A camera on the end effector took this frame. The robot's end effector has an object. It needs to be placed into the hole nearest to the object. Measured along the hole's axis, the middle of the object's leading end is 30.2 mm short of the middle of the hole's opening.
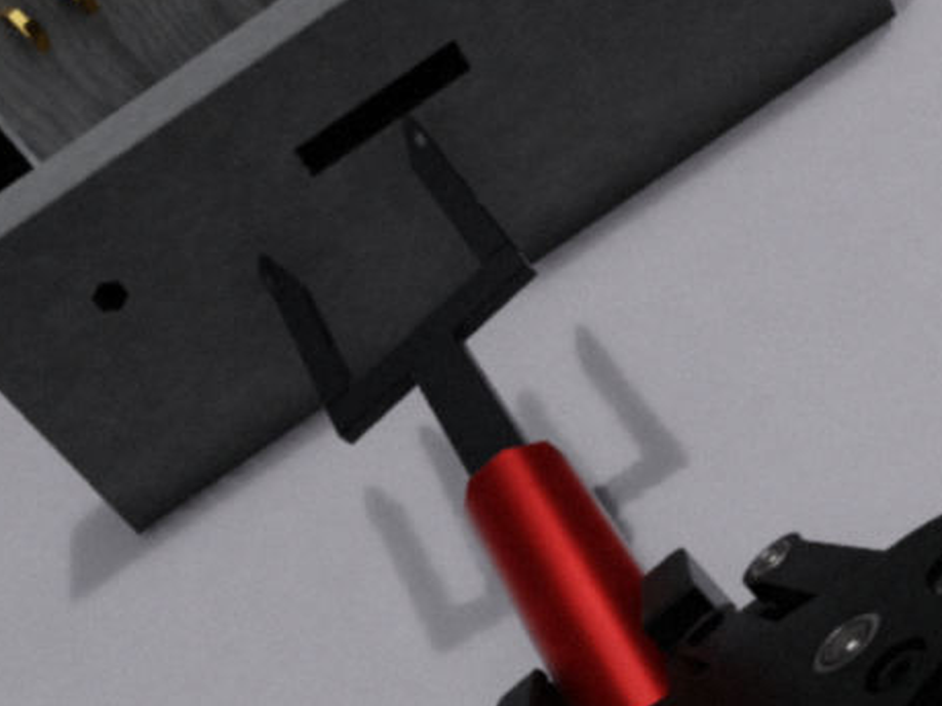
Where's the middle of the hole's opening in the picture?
(383, 109)
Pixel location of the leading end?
(336, 191)
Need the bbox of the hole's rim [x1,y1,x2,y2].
[293, 39, 472, 177]
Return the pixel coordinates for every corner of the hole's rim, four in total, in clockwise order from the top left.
(293, 150), (454, 39), (472, 68), (312, 177)
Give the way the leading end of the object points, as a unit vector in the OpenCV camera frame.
[-0.33, -0.50, 0.80]
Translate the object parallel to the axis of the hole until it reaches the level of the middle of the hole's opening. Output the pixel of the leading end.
(308, 142)
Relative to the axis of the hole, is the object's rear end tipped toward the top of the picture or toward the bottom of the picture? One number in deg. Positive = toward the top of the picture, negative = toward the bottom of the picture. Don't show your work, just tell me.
-11
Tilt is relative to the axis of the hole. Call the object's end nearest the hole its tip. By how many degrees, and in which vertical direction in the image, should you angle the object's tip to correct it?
11° down
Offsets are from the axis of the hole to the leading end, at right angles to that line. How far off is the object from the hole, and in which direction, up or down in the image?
6.9 mm down
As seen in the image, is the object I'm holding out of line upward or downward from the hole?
downward
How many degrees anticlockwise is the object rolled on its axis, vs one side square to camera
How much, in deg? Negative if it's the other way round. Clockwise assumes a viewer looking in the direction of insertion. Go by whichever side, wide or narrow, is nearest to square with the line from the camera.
16
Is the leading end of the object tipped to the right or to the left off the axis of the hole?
left
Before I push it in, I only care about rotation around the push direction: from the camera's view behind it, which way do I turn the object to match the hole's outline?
Clockwise
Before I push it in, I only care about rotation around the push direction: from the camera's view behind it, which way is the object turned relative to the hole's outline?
Counterclockwise
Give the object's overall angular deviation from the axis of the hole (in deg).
13
